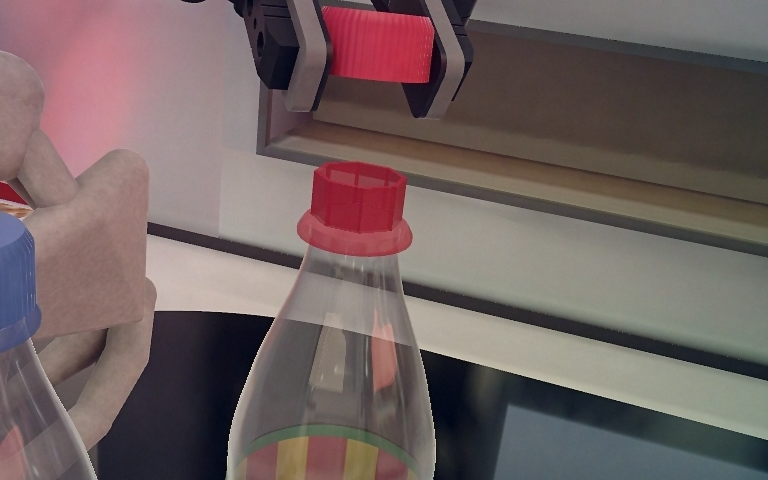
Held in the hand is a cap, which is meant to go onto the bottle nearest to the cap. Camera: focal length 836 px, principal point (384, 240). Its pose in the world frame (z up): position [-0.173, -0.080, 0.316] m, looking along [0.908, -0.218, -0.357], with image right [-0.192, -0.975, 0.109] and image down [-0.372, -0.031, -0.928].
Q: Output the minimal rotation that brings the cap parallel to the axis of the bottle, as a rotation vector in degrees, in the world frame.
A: [-1, -6, 0]

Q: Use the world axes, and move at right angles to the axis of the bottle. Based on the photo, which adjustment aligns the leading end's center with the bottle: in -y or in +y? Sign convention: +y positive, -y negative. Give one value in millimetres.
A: 0.1

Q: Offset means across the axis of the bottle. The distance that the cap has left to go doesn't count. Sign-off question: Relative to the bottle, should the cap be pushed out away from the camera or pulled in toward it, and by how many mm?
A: In toward the camera, 1.7 mm

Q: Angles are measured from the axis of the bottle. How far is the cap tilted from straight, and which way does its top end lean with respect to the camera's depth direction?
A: 6 degrees, top end away from the camera
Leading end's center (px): (370, 75)
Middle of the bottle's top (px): (360, 174)
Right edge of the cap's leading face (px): (428, 81)
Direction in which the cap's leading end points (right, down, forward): [-0.10, 0.96, 0.25]
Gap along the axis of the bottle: 26.3 mm
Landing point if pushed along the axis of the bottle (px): (360, 172)
